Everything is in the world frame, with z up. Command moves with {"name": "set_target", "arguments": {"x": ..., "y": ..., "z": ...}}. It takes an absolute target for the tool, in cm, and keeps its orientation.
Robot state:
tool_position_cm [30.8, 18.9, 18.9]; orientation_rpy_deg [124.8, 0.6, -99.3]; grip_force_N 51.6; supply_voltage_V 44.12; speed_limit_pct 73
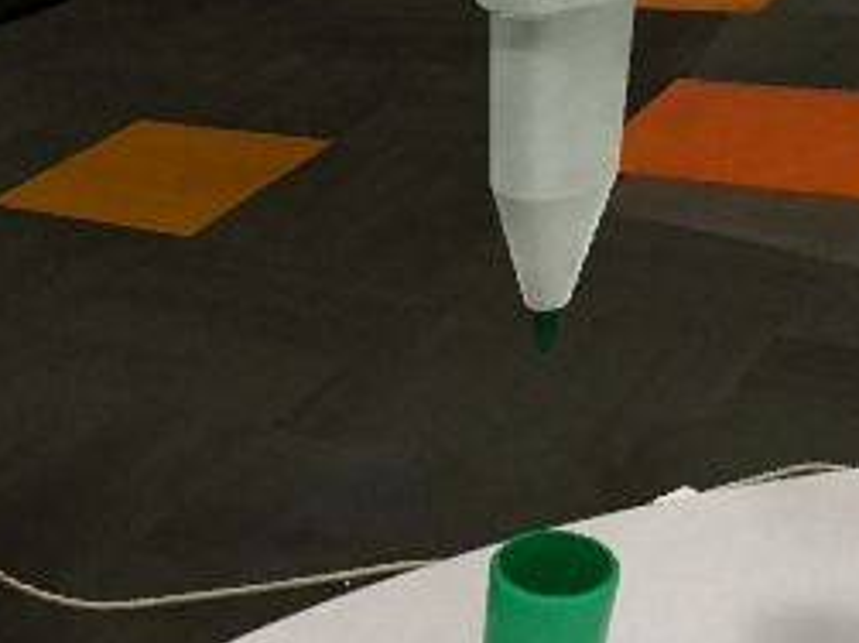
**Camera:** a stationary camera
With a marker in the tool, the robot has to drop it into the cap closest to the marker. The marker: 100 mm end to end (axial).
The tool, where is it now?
[30.8, 18.9, 18.9]
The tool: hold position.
{"name": "set_target", "arguments": {"x": 30.8, "y": 18.9, "z": 18.9}}
